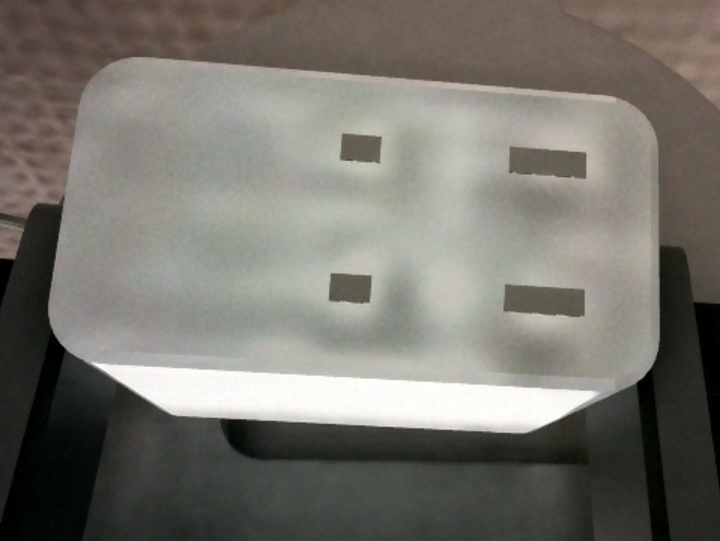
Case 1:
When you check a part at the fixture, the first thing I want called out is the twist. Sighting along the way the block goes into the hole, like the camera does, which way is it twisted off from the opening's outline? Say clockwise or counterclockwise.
clockwise

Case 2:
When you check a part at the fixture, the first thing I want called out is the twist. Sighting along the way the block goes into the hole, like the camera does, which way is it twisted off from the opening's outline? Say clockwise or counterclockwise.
clockwise

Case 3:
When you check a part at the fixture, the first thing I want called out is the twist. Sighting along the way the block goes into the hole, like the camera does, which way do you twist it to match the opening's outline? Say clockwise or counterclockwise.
counterclockwise

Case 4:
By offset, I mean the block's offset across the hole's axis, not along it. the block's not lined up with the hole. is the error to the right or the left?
to the left

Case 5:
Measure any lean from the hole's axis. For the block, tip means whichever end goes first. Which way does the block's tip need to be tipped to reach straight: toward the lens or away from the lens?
Toward the lens, by 6°.

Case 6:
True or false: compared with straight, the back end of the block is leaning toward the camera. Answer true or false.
true

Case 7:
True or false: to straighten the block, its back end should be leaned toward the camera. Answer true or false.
false
